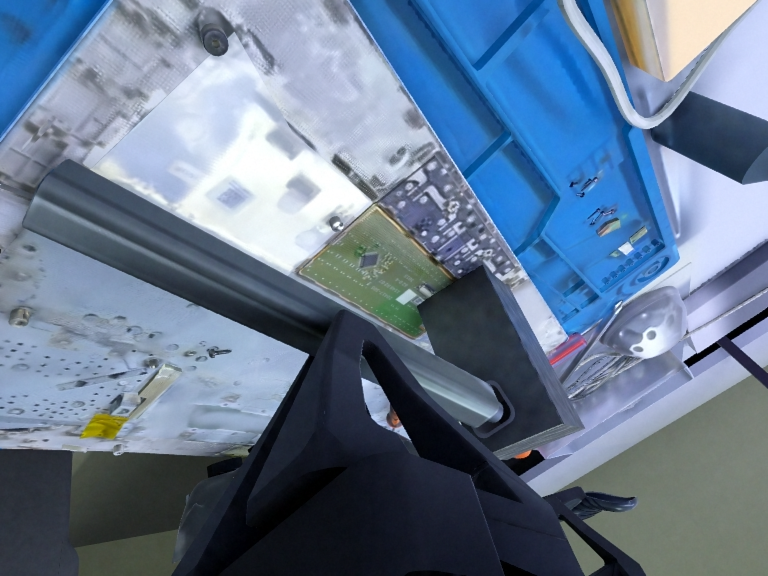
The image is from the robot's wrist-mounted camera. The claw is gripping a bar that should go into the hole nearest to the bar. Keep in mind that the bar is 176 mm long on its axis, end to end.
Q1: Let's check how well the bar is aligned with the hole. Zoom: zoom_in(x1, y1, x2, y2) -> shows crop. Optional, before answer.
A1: zoom_in(380, 300, 570, 490)
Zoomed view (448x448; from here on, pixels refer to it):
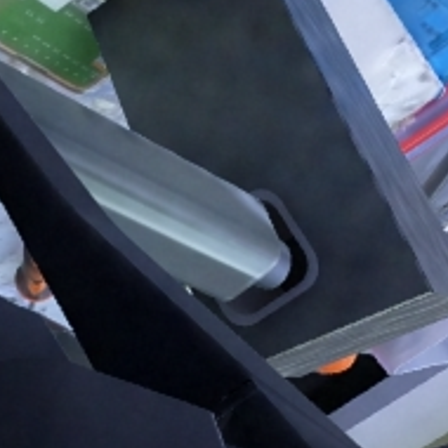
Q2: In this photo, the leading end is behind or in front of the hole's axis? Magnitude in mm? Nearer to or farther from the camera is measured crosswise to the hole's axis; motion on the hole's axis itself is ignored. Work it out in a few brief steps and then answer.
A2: Leading end at (270, 264), hole at (252, 256)
Gap along the axis ≈ 2.8 mm
Pushed straight in, it lands at (275, 265)
Its miss has a component of 24.8 px toward the viewer
Scale that way ≈ 4.98 px/mm
Offset = 24.8 / 4.98 = 5.0 mm
Answer: 5.0 mm in front
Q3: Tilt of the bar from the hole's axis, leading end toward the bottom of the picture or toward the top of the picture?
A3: Down
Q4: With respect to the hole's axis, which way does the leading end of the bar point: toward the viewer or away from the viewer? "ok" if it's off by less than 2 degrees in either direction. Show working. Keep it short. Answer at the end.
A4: Leading end at (270, 264)
50 mm back along its center line: (84, 172)
If it were straight, that would be at (146, 239)
The difference has a component of 81.7 px away from the viewer
At about 5.48 px/mm, that's 81.7 / 5.48 = 14.9 mm
Its tail end leans asin(14.9 / 50) = 17° that way, so its leading end points toward the viewer
Answer: Toward
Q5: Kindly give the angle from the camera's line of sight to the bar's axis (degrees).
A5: 40
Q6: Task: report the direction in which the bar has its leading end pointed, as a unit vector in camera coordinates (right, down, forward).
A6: [0.75, 0.45, 0.49]
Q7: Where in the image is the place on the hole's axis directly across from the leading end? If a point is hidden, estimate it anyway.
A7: (246, 255)
